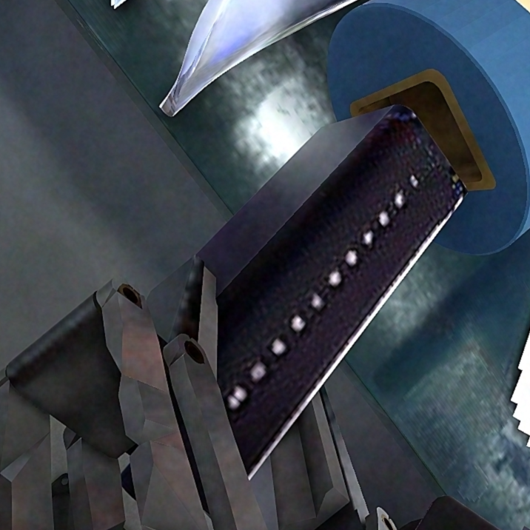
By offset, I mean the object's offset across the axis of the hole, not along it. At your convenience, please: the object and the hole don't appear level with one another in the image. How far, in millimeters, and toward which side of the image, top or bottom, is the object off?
Toward the top, 1 mm
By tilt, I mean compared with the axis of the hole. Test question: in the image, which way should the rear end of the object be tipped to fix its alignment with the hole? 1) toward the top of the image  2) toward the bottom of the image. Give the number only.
1
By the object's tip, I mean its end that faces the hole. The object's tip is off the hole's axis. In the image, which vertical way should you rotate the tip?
Down
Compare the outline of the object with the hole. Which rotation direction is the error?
Clockwise
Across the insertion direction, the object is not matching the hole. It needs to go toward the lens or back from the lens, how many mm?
Back from the lens, 10 mm.
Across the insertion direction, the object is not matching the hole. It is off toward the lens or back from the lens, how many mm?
Toward the lens, 10 mm.
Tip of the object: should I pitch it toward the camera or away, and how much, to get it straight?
Toward, 2°
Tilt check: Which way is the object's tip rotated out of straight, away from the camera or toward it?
The tip is rotated 2° away from the camera.
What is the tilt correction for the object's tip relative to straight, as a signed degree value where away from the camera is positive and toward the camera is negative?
-2°
